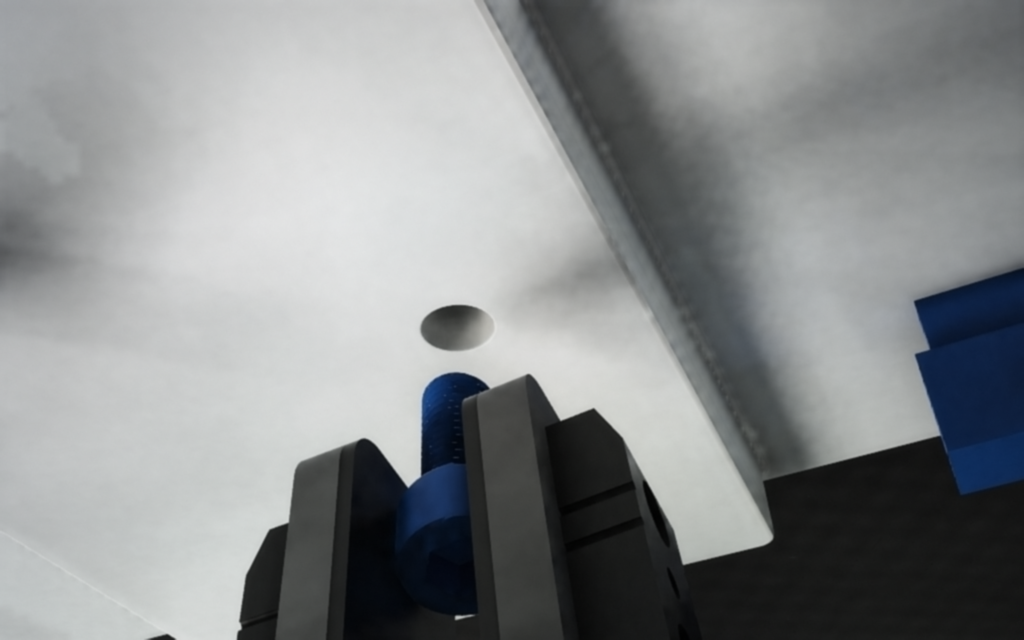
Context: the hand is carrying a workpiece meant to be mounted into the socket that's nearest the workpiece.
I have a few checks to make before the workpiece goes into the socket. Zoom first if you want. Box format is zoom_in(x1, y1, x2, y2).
zoom_in(190, 70, 760, 640)
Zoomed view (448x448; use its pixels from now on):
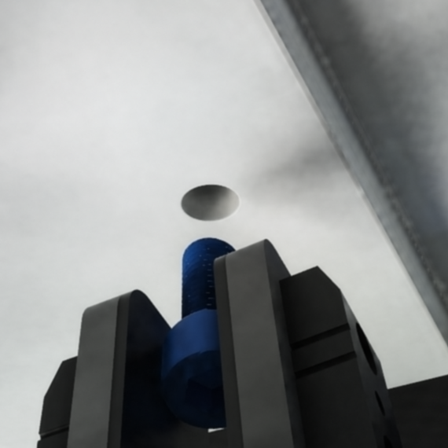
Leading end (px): (210, 259)
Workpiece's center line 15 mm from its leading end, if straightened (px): (213, 349)
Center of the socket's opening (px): (210, 203)
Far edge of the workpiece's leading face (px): (211, 282)
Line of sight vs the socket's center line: 51°
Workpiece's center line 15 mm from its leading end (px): (212, 322)
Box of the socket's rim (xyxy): [181, 185, 239, 221]
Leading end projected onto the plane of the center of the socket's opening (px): (207, 191)
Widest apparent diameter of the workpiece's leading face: 56 px
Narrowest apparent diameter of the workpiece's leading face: 46 px
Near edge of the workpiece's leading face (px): (209, 235)
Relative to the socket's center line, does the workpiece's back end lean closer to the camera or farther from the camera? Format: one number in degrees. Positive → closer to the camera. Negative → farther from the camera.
20
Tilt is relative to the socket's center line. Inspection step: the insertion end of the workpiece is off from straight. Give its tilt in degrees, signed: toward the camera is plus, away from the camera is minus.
-20°
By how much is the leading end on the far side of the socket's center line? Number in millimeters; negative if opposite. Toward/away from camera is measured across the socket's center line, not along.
-3.1
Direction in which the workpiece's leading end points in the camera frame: [-0.06, -0.51, 0.86]
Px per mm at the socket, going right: 6.4
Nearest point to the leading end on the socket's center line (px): (212, 270)
